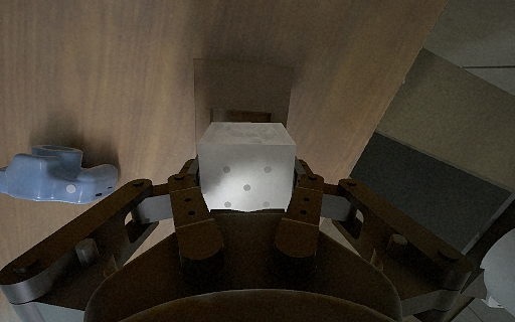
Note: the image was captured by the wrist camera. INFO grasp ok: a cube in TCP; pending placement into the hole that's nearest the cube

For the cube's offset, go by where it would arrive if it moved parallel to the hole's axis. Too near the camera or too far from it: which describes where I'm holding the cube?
Too far from it.
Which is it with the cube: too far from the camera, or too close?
Too far from the camera, 5 mm.
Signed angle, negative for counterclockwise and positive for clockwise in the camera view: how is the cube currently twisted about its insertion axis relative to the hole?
-3°
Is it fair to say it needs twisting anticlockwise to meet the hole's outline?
No
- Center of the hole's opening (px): (241, 141)
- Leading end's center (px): (246, 155)
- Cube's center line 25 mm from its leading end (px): (246, 168)
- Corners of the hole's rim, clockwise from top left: (210, 108), (274, 112), (268, 171), (209, 168)
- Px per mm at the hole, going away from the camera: 1.1
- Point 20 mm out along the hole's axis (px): (240, 148)
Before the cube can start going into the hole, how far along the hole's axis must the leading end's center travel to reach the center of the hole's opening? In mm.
Can't tell exactly at this size: roughly 7 to 28 mm. A closer look would help.
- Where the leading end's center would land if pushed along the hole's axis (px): (246, 146)
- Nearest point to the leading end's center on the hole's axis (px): (240, 149)
